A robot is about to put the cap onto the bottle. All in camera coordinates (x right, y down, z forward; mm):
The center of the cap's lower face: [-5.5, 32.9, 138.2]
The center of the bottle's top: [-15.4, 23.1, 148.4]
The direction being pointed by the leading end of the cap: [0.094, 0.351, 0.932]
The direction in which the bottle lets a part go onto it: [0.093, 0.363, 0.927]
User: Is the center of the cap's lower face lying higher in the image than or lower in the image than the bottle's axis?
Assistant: Lower

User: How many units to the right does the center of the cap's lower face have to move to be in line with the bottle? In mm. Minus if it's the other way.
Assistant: -10

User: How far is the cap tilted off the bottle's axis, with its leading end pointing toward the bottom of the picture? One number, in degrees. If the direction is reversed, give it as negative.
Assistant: -1
